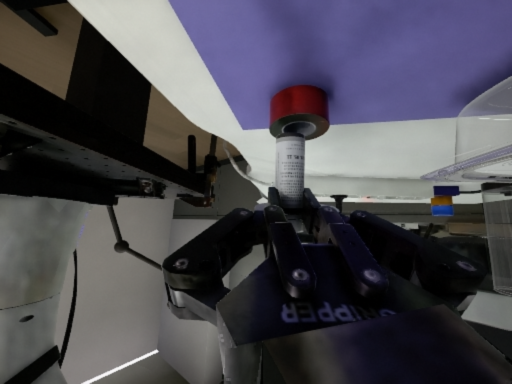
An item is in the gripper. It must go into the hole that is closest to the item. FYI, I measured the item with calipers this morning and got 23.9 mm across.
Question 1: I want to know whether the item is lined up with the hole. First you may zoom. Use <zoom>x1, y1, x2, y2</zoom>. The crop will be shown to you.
<zoom>220, 70, 400, 250</zoom>
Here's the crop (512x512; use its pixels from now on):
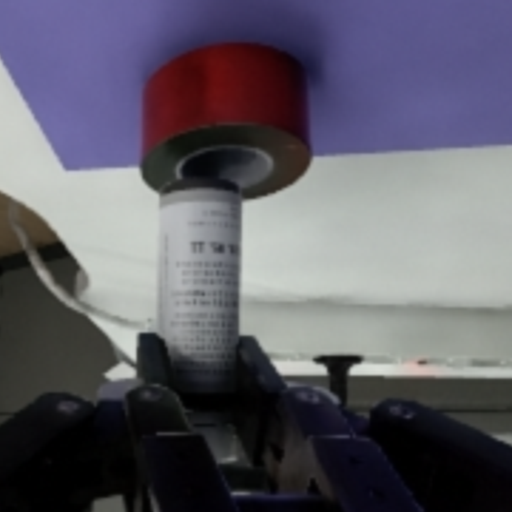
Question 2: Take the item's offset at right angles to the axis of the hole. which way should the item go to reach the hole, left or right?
right
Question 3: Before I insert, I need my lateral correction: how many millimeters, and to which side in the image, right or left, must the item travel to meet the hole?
6.8 mm, right
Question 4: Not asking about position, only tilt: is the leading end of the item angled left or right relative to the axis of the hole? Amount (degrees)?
right, 1 degree
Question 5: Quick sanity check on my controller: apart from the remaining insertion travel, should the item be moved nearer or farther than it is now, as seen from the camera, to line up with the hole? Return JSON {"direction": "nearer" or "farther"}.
{"direction": "farther"}
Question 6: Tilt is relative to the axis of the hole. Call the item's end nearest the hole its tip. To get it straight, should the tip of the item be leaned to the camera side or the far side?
Lean it 10° to the far side.
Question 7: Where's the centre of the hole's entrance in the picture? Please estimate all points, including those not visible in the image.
x=223, y=170
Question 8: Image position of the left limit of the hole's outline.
x=180, y=172
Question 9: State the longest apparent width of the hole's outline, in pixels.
89 px
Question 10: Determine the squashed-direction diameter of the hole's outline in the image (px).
40 px
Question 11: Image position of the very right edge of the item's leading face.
x=242, y=185
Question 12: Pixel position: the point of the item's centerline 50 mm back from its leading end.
x=196, y=358
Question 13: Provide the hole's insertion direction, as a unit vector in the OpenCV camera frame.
[0.04, -0.99, 0.16]
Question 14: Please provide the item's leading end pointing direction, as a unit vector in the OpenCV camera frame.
[0.02, -1.00, -0.01]
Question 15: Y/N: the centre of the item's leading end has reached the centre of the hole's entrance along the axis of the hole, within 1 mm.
no
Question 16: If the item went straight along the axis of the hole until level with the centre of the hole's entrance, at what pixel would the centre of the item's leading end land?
x=200, y=153
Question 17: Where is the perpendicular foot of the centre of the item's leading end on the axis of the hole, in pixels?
x=223, y=202
